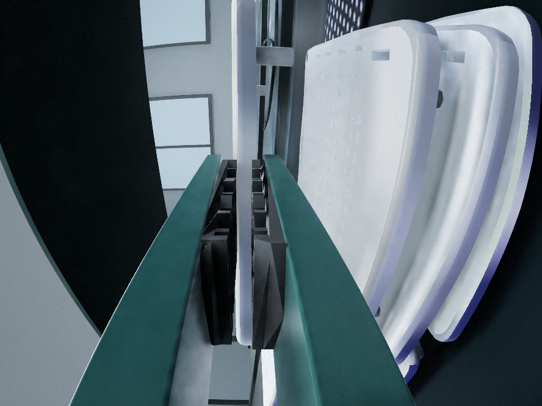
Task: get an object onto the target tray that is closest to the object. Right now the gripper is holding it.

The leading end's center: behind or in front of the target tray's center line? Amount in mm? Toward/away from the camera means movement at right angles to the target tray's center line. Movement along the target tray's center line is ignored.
Behind, 9.8 mm
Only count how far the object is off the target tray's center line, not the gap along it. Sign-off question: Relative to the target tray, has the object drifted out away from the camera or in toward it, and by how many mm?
Out away from the camera, 9.8 mm
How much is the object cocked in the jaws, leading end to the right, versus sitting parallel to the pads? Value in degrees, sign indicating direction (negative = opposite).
89
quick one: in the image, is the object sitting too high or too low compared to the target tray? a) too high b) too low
a
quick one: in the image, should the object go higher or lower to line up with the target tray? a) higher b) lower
b
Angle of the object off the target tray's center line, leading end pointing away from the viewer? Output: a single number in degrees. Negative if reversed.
1
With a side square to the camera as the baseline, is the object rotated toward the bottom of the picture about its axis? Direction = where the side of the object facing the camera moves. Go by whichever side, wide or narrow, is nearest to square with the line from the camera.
Yes
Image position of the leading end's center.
(274, 165)
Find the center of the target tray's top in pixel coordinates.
(325, 169)
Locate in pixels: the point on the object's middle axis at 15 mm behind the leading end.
(241, 165)
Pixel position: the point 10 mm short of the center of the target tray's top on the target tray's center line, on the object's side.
(303, 168)
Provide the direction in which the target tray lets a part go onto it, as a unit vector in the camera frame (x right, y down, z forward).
[1.00, 0.01, -0.01]
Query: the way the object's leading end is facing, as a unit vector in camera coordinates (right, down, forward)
[1.00, -0.01, 0.00]
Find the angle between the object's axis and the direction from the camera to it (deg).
83°
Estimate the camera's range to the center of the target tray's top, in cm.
12.7 cm
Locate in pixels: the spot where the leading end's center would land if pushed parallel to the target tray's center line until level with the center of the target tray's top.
(319, 167)
